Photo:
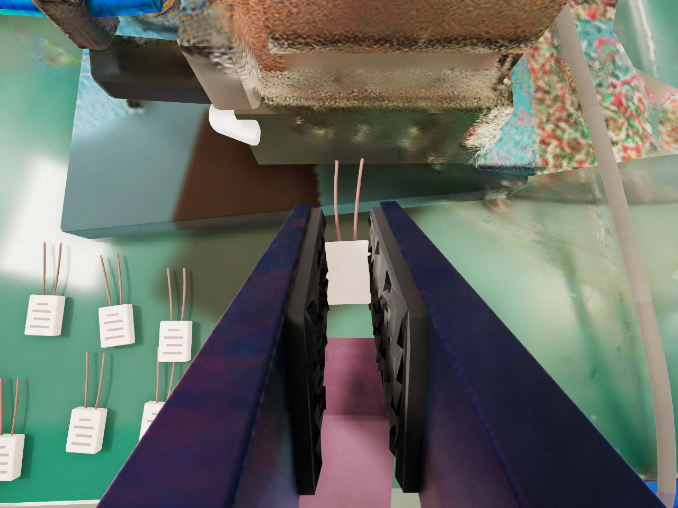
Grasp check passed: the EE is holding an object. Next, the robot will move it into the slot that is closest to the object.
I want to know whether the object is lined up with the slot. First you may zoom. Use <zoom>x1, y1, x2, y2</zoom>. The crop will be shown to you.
<zoom>230, 120, 540, 430</zoom>
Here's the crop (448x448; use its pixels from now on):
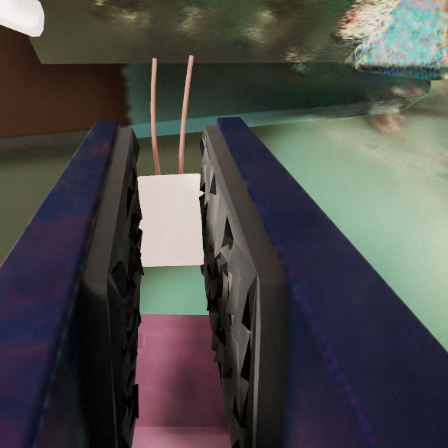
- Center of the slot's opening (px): (112, 340)
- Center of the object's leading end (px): (172, 265)
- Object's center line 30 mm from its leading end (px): (166, 83)
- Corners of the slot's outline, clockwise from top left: (81, 332), (145, 333), (145, 348), (77, 347)
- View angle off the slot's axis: 62 degrees
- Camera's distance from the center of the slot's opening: 10.4 cm
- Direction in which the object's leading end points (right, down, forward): [0.03, 1.00, -0.08]
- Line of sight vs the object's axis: 88 degrees
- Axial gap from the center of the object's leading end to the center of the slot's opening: 15 mm
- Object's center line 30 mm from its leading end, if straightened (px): (178, 76)
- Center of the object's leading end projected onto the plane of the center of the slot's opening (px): (170, 349)
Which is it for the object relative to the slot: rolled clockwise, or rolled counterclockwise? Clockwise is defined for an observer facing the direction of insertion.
Clockwise
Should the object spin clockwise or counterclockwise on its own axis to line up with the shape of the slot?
Counterclockwise
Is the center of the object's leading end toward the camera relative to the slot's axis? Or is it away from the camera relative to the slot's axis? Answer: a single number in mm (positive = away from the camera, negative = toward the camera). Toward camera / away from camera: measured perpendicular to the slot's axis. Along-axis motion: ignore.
-3
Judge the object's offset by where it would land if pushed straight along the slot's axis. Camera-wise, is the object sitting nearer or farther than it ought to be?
nearer
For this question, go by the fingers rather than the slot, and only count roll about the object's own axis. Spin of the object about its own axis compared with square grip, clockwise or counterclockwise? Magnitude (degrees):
Clockwise, 8 degrees
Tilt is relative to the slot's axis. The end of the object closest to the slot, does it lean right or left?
It leans right.
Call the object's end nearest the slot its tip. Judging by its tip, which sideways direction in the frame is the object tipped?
Right
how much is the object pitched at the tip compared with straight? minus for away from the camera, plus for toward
+19°
